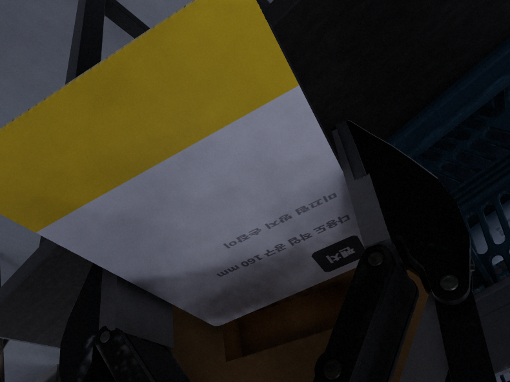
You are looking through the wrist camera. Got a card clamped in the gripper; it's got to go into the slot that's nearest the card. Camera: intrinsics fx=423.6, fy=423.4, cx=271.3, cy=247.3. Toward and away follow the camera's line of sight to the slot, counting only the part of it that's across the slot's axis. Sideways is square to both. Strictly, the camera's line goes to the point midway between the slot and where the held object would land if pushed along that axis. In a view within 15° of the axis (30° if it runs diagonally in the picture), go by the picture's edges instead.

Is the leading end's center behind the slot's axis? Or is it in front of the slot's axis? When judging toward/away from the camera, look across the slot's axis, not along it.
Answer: Behind
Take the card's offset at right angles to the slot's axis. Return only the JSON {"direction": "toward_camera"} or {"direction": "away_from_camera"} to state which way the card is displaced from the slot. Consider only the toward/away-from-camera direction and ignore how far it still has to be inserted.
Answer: {"direction": "away_from_camera"}
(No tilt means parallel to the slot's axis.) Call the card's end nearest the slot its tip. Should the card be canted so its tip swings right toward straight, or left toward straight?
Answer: Left
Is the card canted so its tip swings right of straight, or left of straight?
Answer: Right
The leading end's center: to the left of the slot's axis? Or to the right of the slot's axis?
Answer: Right
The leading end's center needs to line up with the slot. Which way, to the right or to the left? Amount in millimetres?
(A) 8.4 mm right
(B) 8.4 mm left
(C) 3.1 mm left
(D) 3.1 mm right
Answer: C
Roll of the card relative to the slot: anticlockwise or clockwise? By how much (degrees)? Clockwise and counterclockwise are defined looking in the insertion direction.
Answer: 0.2° clockwise
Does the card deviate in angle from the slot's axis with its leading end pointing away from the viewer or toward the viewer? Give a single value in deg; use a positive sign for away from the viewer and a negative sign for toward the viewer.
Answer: 1.2
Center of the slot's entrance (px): (298, 302)
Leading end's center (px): (286, 260)
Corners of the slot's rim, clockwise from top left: (216, 296), (367, 247), (393, 310), (225, 362)
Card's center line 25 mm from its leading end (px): (257, 231)
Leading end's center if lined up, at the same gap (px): (285, 277)
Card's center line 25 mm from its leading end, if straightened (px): (268, 223)
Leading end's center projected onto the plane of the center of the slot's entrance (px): (299, 286)
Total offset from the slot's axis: 7.7 mm
